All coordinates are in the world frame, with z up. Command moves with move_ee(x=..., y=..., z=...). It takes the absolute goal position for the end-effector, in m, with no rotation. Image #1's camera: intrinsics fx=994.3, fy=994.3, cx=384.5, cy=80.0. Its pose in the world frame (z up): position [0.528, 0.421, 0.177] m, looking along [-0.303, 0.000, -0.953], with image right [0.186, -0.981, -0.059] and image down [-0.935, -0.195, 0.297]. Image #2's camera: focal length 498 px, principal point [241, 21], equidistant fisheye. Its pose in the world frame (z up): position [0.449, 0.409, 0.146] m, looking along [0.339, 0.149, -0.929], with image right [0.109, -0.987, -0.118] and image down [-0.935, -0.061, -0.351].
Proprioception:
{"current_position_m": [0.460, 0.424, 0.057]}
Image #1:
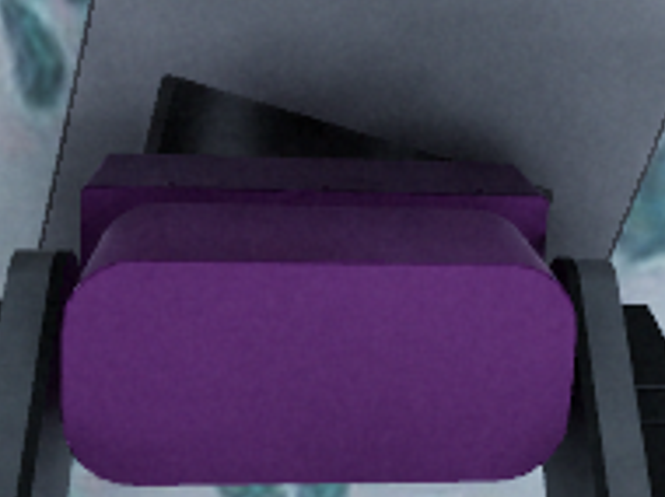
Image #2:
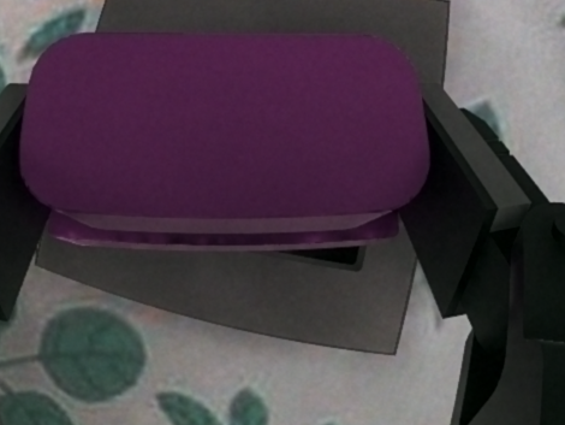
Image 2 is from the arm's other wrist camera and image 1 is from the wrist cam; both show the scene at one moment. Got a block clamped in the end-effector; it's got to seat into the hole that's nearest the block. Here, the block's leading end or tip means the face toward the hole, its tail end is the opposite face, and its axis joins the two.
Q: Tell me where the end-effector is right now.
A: [0.460, 0.424, 0.057]
